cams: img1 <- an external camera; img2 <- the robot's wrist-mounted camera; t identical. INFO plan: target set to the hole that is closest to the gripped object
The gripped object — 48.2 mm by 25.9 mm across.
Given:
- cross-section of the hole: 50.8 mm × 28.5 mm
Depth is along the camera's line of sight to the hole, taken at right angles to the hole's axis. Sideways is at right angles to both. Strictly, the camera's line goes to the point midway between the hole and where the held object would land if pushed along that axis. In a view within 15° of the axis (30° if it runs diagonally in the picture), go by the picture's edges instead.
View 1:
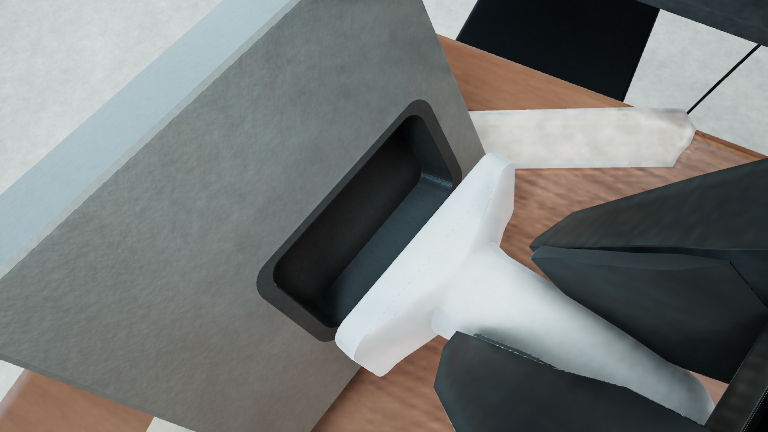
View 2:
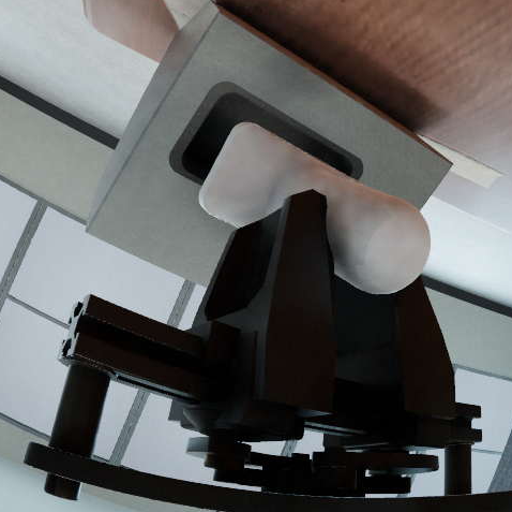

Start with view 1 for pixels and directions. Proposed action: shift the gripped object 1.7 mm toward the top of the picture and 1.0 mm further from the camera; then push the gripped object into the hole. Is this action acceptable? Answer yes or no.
No. Swing the gripped object's tail end 6° toward the top of the picture and 16° nearer to the camera, pivoting on its leading end. Then make that move, and push it straight in.

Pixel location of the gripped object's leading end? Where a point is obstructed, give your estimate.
x=425, y=260

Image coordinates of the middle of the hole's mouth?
x=374, y=223

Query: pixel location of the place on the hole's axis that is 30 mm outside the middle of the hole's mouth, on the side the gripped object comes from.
x=472, y=276

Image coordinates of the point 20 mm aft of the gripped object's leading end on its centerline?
x=508, y=318

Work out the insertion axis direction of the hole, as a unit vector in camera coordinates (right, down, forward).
[-0.64, -0.32, 0.69]

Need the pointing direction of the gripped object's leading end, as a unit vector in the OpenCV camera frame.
[-0.73, -0.50, 0.47]

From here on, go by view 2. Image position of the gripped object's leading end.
x=288, y=197

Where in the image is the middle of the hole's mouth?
x=270, y=165

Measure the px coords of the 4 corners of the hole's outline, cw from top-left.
x=226, y=86, x=358, y=164, x=309, y=233, x=175, y=165

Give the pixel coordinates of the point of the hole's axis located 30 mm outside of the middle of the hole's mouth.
x=293, y=212

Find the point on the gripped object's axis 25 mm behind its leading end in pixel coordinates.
x=332, y=220

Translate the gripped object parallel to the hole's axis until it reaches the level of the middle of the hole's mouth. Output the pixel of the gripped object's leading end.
x=274, y=169

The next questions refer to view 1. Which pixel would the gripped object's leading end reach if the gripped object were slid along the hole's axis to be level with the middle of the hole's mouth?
x=368, y=228

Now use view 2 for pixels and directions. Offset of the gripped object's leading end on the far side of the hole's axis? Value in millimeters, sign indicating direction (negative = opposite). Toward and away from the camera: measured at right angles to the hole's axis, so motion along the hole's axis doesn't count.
1.8

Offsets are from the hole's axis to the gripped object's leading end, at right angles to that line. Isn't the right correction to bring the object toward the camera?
Yes
